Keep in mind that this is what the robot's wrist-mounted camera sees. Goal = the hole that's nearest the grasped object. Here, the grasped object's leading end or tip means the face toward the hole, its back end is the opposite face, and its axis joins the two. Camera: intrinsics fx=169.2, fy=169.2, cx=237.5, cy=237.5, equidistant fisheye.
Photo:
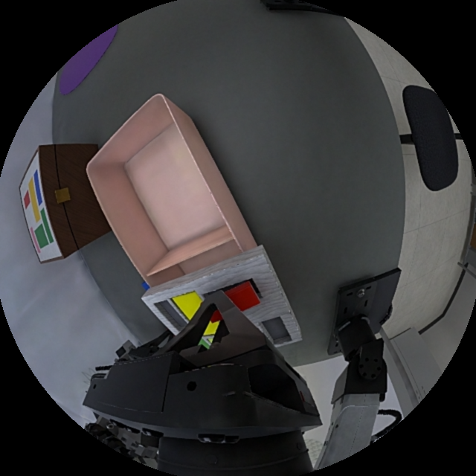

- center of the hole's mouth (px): [231, 297]
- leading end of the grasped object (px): [229, 300]
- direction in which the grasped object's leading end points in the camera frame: [-0.07, -0.26, 0.96]
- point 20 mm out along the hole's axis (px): [228, 314]
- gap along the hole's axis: 5.2 mm
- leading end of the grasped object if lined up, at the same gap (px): [230, 301]
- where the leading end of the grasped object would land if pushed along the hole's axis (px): [230, 296]
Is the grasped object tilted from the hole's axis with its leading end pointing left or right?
left
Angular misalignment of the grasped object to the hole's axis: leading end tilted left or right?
left
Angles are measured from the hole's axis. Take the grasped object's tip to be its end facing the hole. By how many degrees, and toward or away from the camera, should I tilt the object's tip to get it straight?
8.6 degrees, toward the camera.
